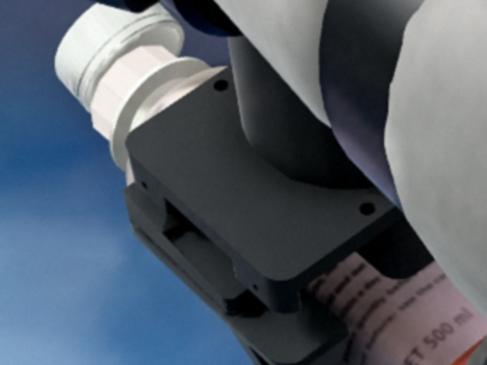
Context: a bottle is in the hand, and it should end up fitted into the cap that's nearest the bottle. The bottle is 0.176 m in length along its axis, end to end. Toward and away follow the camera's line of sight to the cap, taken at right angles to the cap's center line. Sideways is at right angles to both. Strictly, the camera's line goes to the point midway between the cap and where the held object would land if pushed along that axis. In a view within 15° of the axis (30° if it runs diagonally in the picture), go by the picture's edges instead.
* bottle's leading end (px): (134, 92)
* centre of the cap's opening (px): (135, 69)
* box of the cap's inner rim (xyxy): [91, 26, 179, 111]
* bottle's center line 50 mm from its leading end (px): (237, 177)
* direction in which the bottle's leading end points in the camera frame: [-0.58, -0.48, 0.66]
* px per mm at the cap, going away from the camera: 1.4
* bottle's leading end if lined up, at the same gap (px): (146, 81)
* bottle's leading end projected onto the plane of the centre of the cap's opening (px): (123, 80)

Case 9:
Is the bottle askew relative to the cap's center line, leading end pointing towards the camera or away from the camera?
away

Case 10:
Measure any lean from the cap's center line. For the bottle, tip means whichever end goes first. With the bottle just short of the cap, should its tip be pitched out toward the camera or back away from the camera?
Out toward the camera

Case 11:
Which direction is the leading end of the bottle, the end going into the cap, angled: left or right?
left
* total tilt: 15 deg
